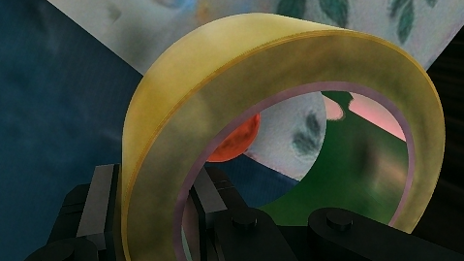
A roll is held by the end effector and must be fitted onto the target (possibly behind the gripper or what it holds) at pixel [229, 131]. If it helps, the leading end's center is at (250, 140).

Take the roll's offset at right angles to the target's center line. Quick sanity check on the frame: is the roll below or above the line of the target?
Above
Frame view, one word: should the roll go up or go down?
down
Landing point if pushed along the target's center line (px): (236, 126)
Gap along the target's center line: 19.2 mm
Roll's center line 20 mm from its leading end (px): (269, 164)
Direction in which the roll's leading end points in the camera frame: [-0.31, -0.39, 0.87]
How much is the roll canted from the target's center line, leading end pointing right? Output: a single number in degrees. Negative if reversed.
1
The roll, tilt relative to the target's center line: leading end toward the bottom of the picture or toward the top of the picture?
Up
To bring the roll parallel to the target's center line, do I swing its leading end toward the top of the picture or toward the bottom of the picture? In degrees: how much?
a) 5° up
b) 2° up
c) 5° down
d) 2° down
c
